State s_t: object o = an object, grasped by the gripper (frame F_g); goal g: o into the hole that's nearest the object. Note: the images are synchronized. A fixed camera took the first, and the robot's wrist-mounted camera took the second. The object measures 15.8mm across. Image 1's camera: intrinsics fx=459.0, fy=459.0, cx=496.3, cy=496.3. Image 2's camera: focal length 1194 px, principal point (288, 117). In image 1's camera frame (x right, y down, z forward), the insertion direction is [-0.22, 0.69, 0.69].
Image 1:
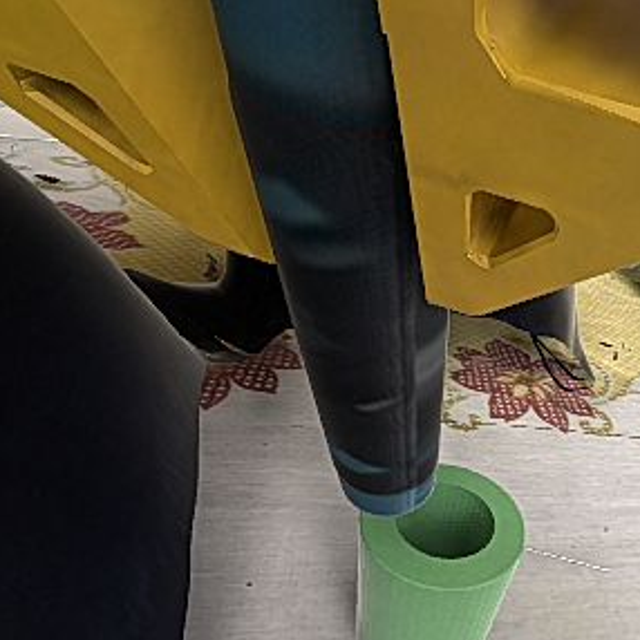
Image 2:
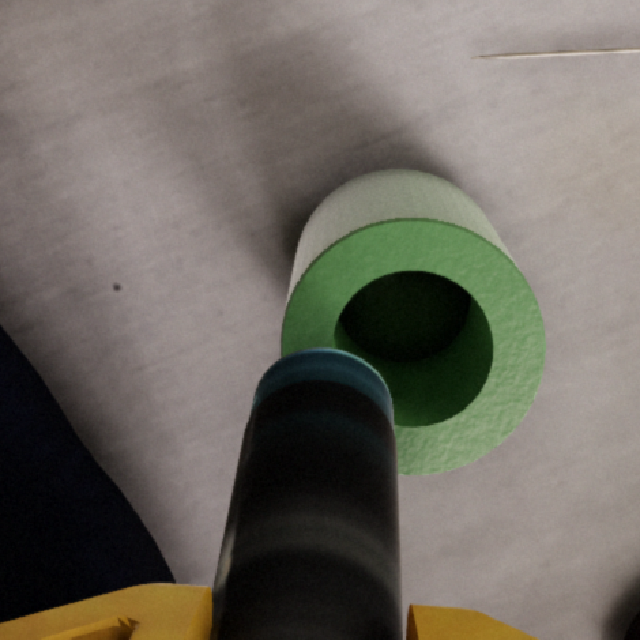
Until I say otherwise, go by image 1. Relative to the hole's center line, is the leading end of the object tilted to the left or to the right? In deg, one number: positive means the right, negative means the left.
4.4
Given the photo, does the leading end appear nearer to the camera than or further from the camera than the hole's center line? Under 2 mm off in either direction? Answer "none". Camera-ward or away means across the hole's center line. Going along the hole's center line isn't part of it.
none
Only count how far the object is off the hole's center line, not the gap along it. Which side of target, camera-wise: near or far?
Near.
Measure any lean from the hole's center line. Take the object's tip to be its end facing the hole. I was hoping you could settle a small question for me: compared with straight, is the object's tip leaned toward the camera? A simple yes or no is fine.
No
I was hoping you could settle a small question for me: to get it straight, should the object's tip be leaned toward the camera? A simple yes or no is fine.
Yes
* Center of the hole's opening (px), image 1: (446, 518)
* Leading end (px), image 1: (389, 477)
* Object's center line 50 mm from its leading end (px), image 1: (349, 74)
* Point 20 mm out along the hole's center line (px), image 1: (465, 430)
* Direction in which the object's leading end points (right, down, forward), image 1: [-0.14, 0.52, 0.84]
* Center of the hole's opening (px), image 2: (412, 349)
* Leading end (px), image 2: (322, 407)
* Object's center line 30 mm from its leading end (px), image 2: (306, 614)
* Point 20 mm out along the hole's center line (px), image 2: (423, 409)
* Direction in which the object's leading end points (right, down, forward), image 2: [0.07, -0.34, 0.94]
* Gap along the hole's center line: 9.5 mm
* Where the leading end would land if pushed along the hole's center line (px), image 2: (324, 379)
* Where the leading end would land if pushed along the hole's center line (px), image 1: (385, 516)
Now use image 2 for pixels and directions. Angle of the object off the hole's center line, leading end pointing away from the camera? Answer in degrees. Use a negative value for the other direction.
-14.0
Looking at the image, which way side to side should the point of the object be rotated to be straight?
Left
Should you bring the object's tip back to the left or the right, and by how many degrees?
The left, 2.3°
